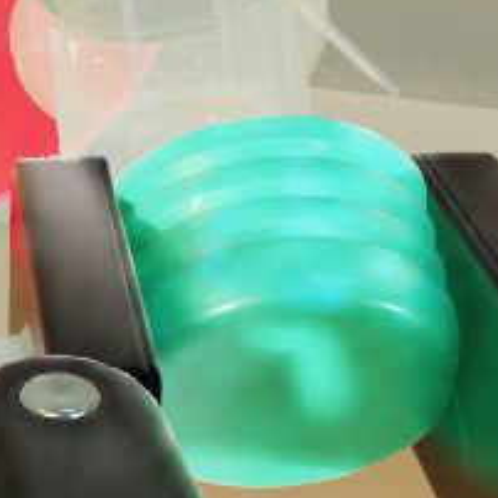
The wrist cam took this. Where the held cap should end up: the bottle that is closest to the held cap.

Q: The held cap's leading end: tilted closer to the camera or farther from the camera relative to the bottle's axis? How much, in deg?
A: closer, 2 deg
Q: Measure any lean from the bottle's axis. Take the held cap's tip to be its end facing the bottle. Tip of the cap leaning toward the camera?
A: Yes
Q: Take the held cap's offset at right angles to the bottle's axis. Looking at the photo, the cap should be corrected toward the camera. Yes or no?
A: Yes
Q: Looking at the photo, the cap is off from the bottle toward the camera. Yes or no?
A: No
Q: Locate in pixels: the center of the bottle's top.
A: (188, 174)
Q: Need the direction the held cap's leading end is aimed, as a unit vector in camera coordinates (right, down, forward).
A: [-0.01, -0.78, 0.63]
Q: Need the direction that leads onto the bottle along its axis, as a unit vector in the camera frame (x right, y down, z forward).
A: [0.01, -0.75, 0.66]
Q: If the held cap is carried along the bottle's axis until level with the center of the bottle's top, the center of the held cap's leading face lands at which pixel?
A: (253, 196)
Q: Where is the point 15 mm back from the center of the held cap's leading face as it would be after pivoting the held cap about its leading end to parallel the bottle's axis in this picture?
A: (282, 376)
